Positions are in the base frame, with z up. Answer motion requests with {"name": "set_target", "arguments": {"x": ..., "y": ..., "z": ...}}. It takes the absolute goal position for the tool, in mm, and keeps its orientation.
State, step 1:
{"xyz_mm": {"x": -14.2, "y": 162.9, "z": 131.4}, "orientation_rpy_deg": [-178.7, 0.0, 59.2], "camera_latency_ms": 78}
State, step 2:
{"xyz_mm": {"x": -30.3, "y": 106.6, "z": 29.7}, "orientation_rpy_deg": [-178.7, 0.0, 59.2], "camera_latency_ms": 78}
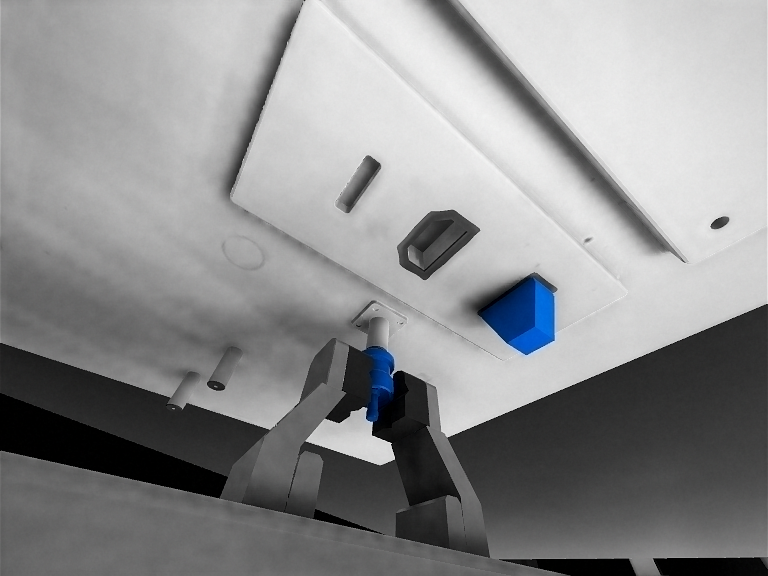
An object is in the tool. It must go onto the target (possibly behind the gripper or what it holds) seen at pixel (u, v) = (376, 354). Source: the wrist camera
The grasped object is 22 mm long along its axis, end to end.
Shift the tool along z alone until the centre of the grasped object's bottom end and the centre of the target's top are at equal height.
{"name": "set_target", "arguments": {"x": -30.3, "y": 106.6, "z": 26.6}}
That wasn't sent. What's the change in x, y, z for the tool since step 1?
{"x": -16.1, "y": -56.3, "z": -101.7}
